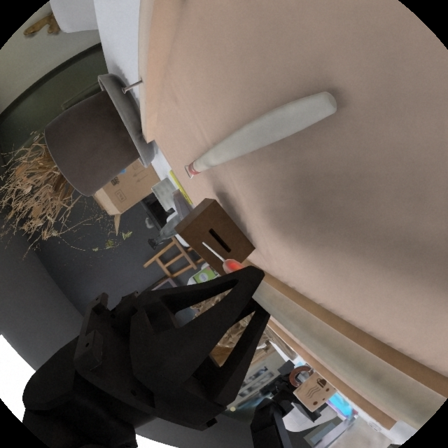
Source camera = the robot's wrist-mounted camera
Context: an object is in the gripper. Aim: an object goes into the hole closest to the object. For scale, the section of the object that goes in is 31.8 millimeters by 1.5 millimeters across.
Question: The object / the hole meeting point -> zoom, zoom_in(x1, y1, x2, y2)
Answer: zoom_in(170, 210, 270, 310)
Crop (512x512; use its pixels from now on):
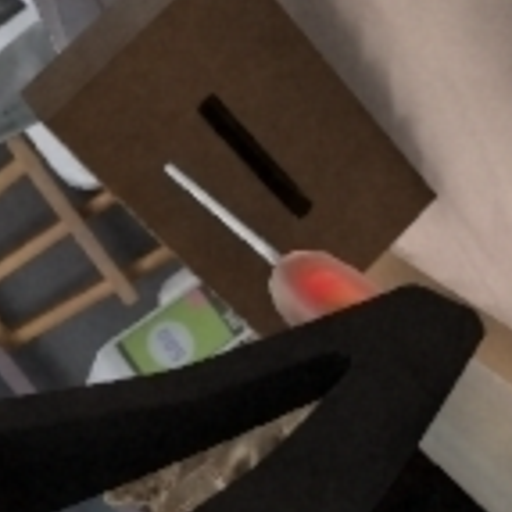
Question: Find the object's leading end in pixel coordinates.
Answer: (216,206)
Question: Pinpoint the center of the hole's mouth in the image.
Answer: (257,159)
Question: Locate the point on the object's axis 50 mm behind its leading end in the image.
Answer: (317,293)
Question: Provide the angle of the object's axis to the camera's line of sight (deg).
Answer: 25°
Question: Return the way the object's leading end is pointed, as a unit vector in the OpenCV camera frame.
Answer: [-0.37, -0.16, 0.91]
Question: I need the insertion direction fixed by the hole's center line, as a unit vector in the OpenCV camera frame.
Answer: [-0.38, -0.16, 0.91]
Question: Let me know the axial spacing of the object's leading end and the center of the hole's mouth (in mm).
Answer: 0.8 mm
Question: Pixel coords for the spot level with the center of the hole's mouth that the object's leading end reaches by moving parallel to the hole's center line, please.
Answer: (215,205)
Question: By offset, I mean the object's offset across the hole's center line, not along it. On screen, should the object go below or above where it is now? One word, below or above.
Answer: above
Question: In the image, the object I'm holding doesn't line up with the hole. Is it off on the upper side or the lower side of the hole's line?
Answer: lower
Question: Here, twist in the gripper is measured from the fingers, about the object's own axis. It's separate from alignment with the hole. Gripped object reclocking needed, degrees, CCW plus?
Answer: -17°
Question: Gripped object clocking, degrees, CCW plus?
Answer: +17°
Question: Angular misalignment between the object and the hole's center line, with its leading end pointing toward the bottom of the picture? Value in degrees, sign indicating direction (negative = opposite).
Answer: 0
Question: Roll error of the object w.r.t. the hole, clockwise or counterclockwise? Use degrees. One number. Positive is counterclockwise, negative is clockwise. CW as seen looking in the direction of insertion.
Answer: +6
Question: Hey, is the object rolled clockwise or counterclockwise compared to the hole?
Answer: Counterclockwise
